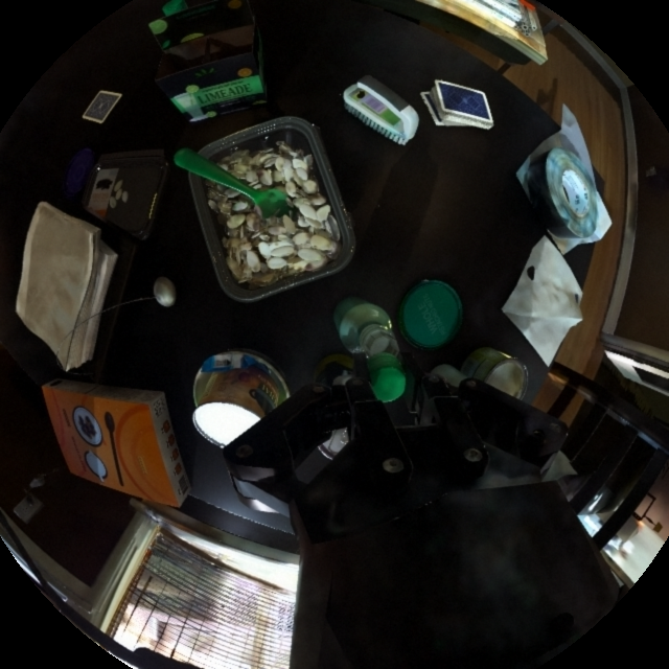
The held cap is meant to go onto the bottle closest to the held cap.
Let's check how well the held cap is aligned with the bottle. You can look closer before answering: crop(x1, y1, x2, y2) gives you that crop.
crop(330, 310, 440, 420)
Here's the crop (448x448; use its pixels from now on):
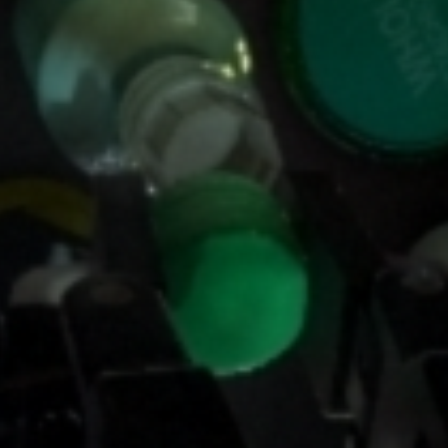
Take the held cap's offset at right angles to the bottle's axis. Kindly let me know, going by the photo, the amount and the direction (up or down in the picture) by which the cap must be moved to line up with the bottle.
Up, 11.6 mm
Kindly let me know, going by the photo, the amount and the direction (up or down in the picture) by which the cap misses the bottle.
Down, 11.6 mm
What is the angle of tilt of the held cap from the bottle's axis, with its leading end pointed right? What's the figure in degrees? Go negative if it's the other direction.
5
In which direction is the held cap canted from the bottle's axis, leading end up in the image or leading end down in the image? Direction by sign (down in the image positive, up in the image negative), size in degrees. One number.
-7
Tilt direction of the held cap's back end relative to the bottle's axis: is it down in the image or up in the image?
down
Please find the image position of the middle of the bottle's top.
(222, 164)
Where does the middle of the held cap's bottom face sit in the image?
(211, 243)
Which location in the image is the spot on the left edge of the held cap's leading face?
(134, 243)
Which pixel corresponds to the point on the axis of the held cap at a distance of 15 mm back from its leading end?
(226, 288)
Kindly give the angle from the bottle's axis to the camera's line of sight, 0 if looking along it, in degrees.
21 degrees
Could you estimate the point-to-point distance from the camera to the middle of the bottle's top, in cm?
17.6 cm
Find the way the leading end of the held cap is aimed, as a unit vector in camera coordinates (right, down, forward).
[0.02, -0.32, 0.95]
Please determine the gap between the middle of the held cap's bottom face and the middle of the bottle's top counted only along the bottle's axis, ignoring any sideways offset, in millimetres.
4.7 mm
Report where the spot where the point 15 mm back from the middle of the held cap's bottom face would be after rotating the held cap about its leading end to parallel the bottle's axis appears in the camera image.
(235, 277)
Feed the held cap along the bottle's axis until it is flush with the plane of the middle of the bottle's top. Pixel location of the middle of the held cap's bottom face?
(205, 233)
